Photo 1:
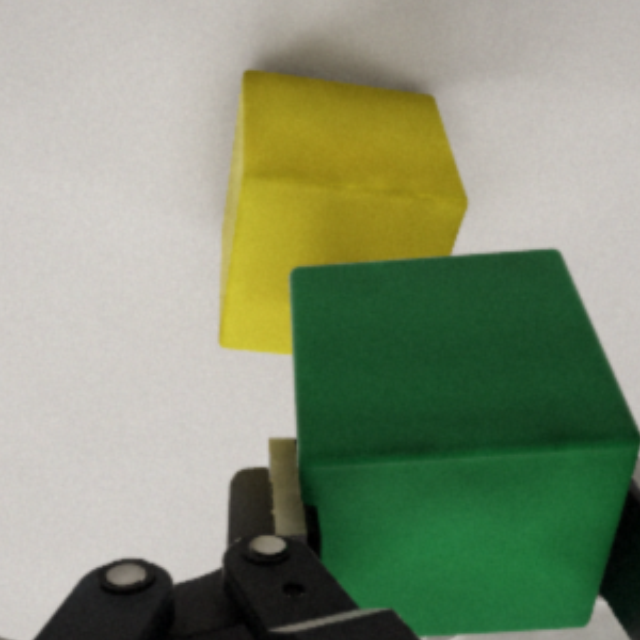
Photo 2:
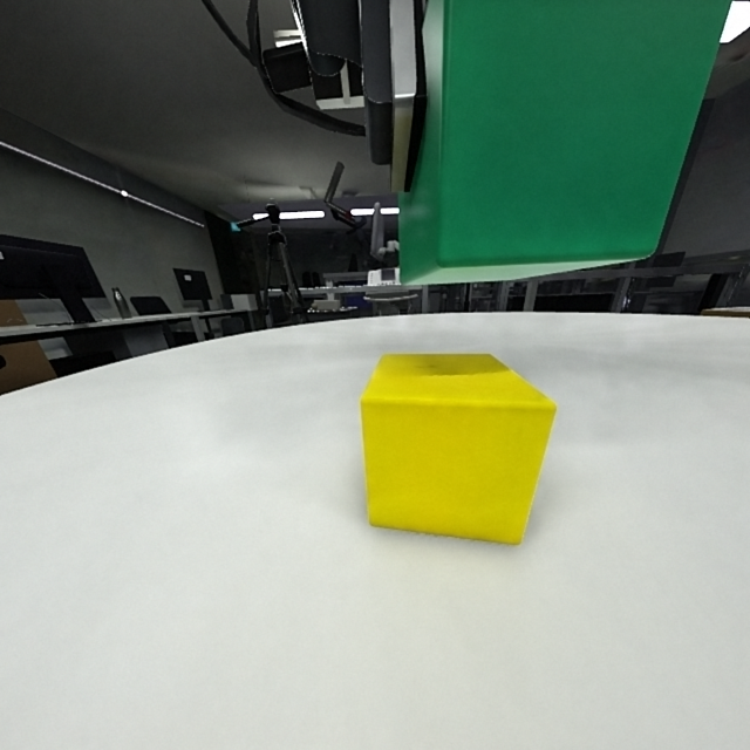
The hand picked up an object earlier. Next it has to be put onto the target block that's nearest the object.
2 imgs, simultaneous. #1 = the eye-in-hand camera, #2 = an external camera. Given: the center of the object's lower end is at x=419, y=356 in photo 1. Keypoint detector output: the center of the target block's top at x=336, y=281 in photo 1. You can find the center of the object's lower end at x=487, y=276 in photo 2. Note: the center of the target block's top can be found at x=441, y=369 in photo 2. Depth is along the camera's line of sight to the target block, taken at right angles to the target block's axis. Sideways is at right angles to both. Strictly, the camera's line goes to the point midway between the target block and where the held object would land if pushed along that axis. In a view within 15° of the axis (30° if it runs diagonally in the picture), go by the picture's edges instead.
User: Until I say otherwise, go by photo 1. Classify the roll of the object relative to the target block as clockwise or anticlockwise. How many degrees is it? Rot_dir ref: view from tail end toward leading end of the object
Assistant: anticlockwise, 13.1 deg

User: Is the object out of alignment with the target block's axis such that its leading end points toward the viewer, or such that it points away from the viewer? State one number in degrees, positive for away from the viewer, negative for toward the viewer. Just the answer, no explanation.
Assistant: 1.4

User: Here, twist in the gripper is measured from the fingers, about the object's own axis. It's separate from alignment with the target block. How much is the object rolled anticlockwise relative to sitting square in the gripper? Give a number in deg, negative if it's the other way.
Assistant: 5.1

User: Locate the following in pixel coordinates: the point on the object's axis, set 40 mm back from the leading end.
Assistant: x=451, y=509

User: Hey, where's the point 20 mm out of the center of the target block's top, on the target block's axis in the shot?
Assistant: x=343, y=338

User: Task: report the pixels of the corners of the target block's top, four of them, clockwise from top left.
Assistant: x=243, y=172, x=472, y=201, x=412, y=370, x=217, y=351

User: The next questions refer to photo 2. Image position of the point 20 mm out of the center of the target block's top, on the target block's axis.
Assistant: x=444, y=311

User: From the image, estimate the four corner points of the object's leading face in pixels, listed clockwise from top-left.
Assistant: x=398, y=285, x=438, y=267, x=658, y=257, x=511, y=280

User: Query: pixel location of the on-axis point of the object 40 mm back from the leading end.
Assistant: x=504, y=113

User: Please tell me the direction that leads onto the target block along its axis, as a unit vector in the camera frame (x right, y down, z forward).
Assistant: [0.04, 0.94, 0.33]

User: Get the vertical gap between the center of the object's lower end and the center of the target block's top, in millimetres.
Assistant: 30.1 mm

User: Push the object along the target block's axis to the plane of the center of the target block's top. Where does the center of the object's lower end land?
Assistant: x=477, y=364

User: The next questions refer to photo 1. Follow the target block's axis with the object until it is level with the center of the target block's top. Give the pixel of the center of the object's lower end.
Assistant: x=400, y=267
